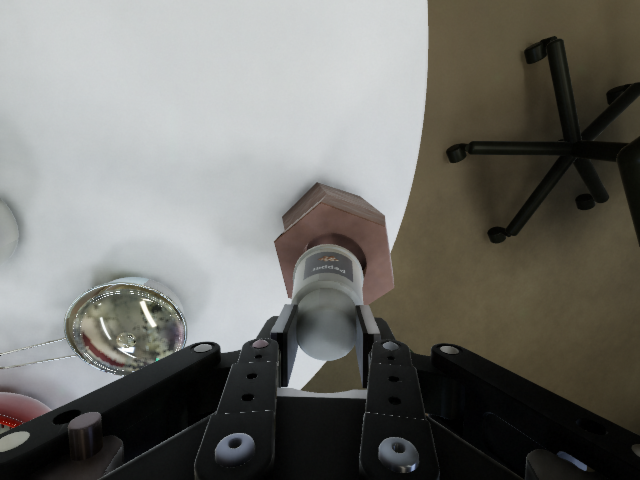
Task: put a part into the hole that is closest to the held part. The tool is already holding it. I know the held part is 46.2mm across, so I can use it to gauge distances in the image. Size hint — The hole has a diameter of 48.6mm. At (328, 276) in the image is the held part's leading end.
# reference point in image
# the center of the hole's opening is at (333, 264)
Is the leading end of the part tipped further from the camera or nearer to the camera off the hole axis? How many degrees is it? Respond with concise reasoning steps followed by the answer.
If it were straight, the part would be seen about 27° from end-on
It's seen about 22° from end-on
Its tail end leans 27 - 22 = 5° nearer to the camera, so its leading end points further from the camera
Final answer: Further, 5°

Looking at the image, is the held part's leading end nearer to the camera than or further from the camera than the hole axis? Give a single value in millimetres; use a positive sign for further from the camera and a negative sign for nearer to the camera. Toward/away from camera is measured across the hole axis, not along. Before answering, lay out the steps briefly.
Leading end at (328, 276), hole at (333, 264)
Gap along the axis ≈ 21.9 mm
Pushed straight in, it lands at (332, 264)
Its miss has a component of 0.4 px nearer to the camera
Scale that way ≈ 1.24 px/mm
Offset = 0.4 / 1.24 = 0.3 mm
Final answer: -0.3

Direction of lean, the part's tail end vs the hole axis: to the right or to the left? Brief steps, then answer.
Leading end at (328, 276)
50 mm back along its center line: (326, 313)
If it were straight, that would be at (313, 318)
The difference has a component of 11.1 px to the right
At about 1.94 px/mm, that's 11.1 / 1.94 = 5.7 mm
Its tail end leans asin(5.7 / 50) = 7° that way, so its leading end points to the left
Final answer: Right

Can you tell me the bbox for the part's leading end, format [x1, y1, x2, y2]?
[293, 243, 362, 308]

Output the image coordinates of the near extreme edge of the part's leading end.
(338, 245)

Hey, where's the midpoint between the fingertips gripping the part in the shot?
(326, 323)

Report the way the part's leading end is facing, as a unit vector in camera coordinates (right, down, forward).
[0.04, -0.26, 0.96]
